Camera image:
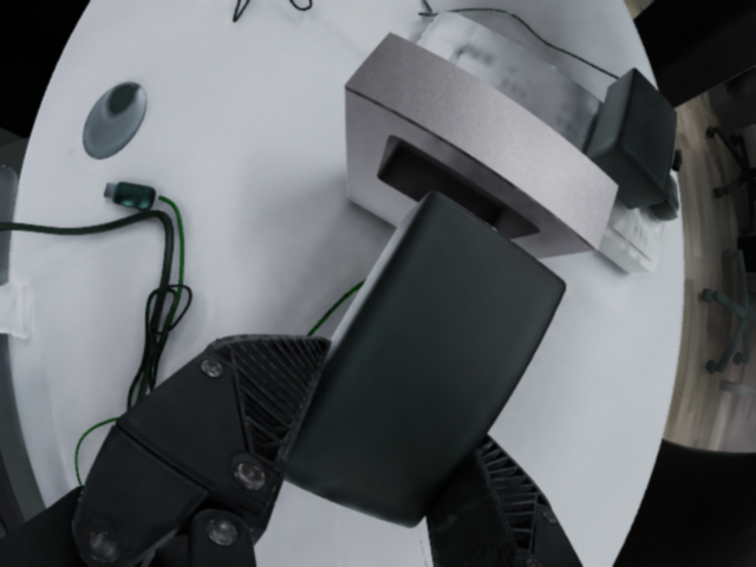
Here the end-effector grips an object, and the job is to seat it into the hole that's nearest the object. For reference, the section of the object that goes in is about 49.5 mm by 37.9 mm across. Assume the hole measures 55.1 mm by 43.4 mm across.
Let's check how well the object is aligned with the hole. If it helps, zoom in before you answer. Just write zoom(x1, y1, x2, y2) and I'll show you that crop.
zoom(230, 40, 700, 510)
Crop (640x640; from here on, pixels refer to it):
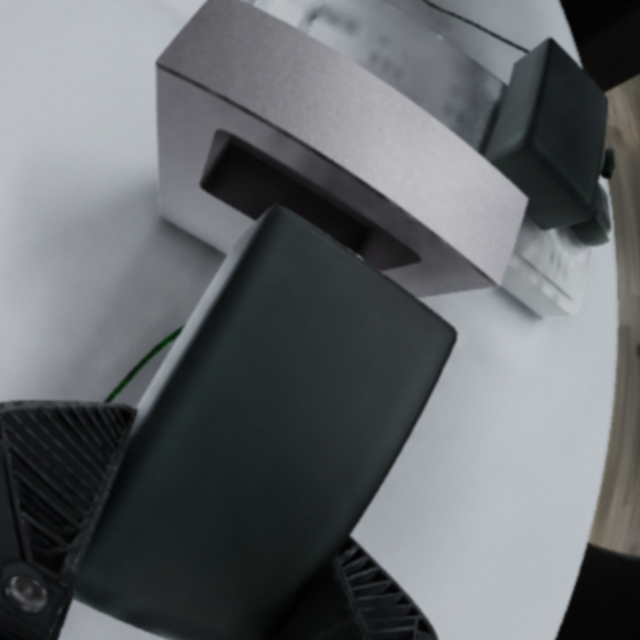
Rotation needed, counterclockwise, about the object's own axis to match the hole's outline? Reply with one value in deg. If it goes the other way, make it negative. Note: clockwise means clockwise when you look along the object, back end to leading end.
1
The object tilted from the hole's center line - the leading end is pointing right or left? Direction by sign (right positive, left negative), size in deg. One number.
0
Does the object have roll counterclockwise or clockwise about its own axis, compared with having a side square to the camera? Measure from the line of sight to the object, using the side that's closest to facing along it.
clockwise
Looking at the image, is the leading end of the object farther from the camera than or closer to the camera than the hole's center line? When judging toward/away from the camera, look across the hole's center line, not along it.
closer
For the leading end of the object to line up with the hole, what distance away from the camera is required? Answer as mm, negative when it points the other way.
7.8
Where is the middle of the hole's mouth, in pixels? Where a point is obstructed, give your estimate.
(298, 216)
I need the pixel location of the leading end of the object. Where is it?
(343, 274)
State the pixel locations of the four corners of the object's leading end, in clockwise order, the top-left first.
(275, 195), (462, 326), (384, 326), (241, 234)
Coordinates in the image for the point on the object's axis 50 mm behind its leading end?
(235, 463)
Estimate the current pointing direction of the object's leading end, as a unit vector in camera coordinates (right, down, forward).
[0.50, -0.86, 0.04]
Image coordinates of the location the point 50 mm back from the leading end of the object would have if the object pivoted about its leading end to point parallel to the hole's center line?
(236, 464)
